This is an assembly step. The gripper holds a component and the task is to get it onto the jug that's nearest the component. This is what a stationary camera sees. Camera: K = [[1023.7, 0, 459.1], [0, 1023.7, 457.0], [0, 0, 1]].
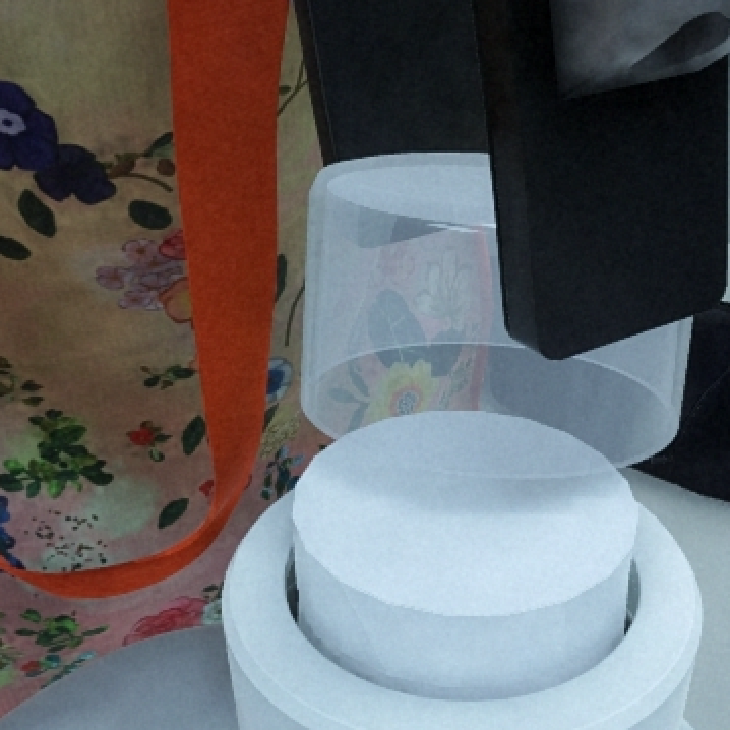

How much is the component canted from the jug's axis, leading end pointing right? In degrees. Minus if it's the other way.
-1
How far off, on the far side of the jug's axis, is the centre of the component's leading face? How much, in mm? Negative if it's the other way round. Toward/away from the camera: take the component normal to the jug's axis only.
+12.1
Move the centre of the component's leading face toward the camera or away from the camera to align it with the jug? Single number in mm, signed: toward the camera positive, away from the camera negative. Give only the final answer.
+12.1
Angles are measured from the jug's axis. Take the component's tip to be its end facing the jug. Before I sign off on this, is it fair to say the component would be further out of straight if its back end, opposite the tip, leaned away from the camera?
Yes
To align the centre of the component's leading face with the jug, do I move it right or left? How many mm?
2.2 mm left
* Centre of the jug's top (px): (465,497)
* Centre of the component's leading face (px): (489,401)
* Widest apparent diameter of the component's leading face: 377 px
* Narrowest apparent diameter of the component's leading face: 131 px
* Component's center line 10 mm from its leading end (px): (495,322)
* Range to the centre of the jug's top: 11.9 cm
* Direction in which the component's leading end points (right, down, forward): [-0.06, 0.91, 0.40]
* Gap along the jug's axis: 5.8 mm
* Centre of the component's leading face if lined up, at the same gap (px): (467,455)
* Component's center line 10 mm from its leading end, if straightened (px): (494,328)
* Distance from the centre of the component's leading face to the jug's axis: 12.3 mm
